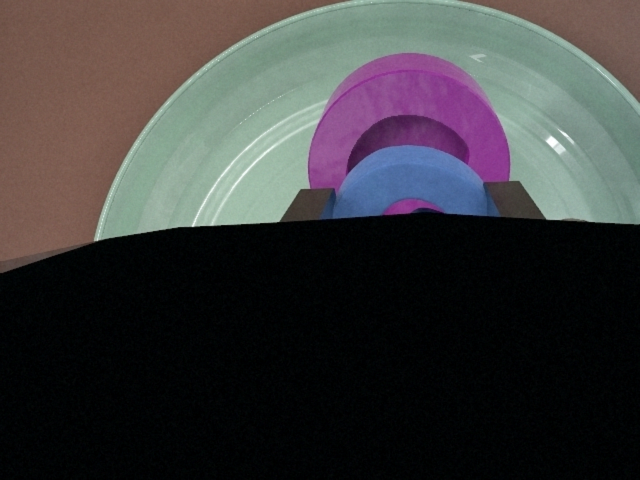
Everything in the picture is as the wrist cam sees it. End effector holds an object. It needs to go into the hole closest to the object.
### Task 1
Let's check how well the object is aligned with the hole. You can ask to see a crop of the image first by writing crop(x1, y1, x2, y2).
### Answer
crop(260, 40, 640, 420)
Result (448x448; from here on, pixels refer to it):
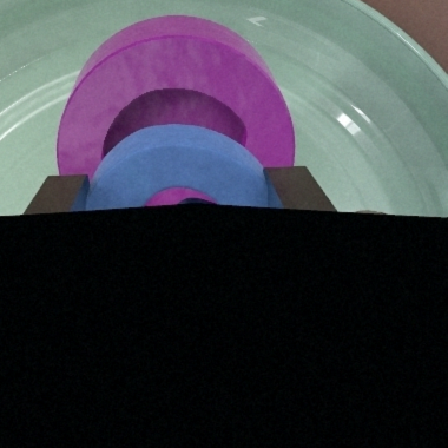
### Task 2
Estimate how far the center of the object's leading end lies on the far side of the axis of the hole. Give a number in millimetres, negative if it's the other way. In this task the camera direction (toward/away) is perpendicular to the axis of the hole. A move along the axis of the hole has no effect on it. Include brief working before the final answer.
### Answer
Leading end at [175, 205], hole at [174, 155]
Gap along the axis ≈ 47.0 mm
Pushed straight in, it lands at [173, 130]
Its miss has a component of 25.2 px to the near side
Scale that way ≈ 4.23 px/mm
Offset = 25.2 / 4.23 = 6.0 mm
Answer: -6.0
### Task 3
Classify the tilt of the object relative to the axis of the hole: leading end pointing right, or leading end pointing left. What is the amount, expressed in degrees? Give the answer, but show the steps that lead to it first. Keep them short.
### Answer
Leading end at [175, 205]
10 mm back along its center line: [176, 227]
If it were straight, that would be at [176, 227]
The difference has a component of 0.1 px left
At about 6.05 px/mm, that's 0.1 / 6.05 = 0.0 mm
Its back end leans asin(0.0 / 10) = 0° that way
Answer: 0 degrees
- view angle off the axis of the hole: 18 degrees
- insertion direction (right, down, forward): [0.10, -0.39, 0.91]
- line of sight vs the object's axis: 21 degrees
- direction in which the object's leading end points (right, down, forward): [0.10, -0.39, 0.92]
